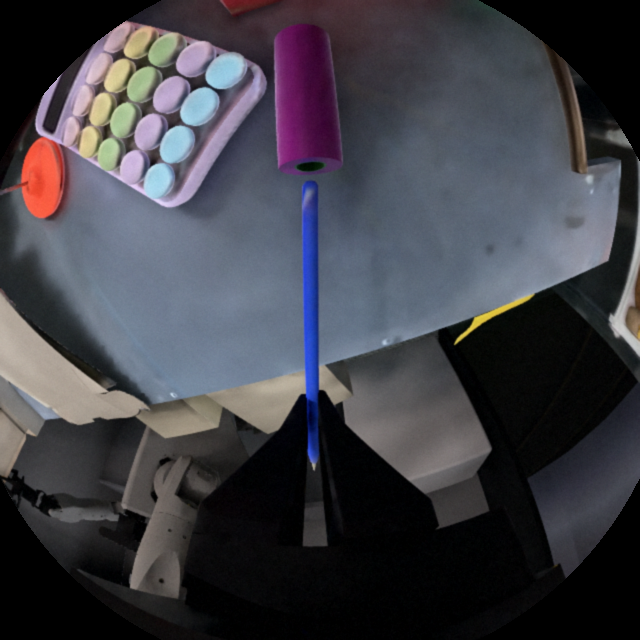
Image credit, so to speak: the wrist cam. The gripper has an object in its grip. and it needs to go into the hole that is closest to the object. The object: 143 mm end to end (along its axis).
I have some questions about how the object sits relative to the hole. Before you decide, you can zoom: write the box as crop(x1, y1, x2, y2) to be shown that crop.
crop(260, 130, 400, 270)
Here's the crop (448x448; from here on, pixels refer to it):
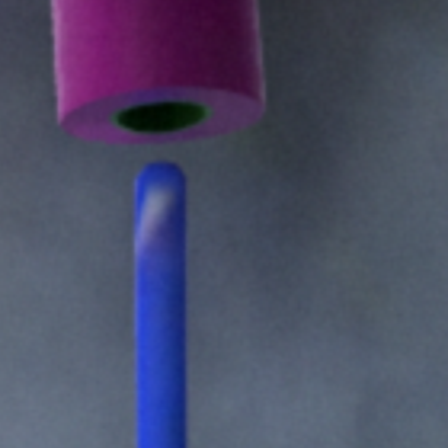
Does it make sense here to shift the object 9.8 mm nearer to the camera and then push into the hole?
No. Swing the object's tail end 3.6 degrees to the right, pivoting on its leading end. Then make that move, and guide it straight in.
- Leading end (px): (161, 163)
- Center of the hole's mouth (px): (162, 118)
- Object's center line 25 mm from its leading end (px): (162, 376)
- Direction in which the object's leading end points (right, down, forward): [0.00, -0.95, -0.31]
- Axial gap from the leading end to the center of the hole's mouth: 2.6 mm
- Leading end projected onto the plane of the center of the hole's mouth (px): (159, 142)
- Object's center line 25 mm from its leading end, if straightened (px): (175, 375)
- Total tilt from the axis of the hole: 3.7 degrees
